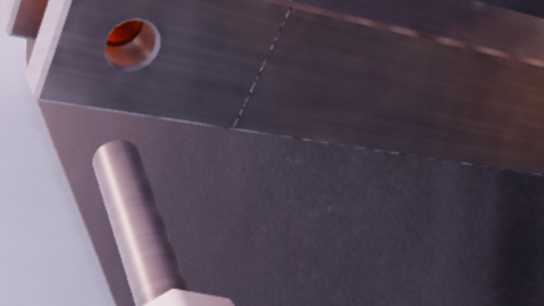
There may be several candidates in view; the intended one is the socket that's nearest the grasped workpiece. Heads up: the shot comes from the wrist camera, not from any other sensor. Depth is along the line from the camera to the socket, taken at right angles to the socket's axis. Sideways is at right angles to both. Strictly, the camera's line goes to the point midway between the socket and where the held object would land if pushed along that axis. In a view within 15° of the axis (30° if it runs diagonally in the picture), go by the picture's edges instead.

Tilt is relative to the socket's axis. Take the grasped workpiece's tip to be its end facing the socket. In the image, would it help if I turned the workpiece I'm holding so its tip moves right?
No
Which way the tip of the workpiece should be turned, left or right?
It should be turned to the left.
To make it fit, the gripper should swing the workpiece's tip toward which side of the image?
Left
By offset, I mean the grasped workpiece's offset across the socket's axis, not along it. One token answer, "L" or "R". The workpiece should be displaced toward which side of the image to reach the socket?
R
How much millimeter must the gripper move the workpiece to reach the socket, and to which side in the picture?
8.4 mm to the right
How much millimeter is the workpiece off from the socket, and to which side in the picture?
8.4 mm to the left
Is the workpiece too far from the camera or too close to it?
Too far from the camera, by 8.5 mm.
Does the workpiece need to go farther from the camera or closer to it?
Closer to the camera, by 8.5 mm.
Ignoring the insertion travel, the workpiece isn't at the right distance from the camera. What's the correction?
Bring it closer to the camera.
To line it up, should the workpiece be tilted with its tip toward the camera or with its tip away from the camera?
Tilt it 2° with its tip away from the camera.
